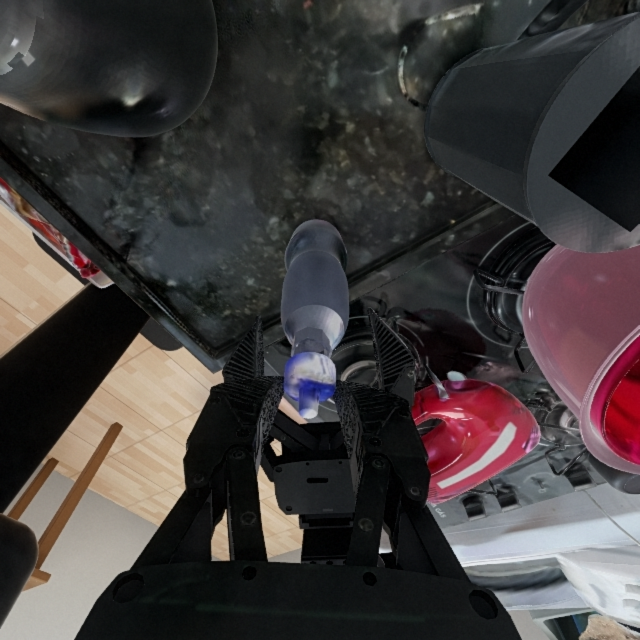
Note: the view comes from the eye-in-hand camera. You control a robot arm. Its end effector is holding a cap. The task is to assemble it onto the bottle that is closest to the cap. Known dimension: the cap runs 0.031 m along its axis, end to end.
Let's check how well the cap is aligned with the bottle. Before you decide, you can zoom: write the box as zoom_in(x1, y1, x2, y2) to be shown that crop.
zoom_in(250, 300, 370, 420)
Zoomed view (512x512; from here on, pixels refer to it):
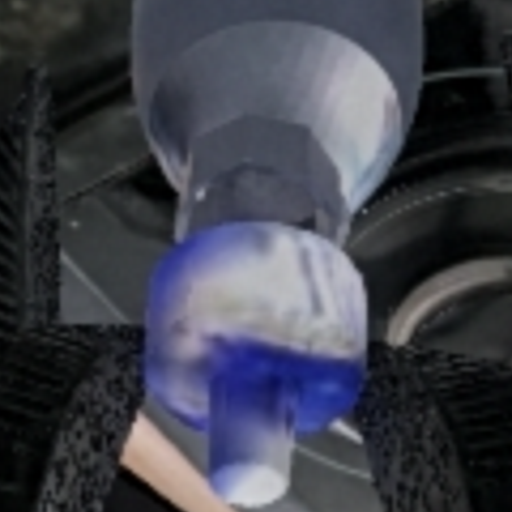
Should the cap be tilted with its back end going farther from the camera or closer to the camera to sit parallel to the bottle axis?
Closer
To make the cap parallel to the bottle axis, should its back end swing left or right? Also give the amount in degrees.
1° right
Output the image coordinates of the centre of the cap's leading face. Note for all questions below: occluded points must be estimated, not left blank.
(257, 292)
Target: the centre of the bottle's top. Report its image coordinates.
(257, 229)
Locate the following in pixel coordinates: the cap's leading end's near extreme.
(260, 219)
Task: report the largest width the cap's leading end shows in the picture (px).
214
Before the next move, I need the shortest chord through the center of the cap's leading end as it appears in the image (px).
139
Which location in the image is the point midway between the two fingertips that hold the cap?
(255, 324)
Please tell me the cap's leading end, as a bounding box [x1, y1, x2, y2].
[150, 219, 365, 359]
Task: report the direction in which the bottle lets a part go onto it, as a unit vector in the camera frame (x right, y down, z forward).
[0.00, -0.56, 0.83]
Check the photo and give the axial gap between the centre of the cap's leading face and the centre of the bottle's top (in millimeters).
13
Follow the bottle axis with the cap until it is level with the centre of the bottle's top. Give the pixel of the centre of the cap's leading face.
(259, 232)
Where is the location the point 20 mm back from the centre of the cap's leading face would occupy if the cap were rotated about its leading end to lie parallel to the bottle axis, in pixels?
(253, 397)
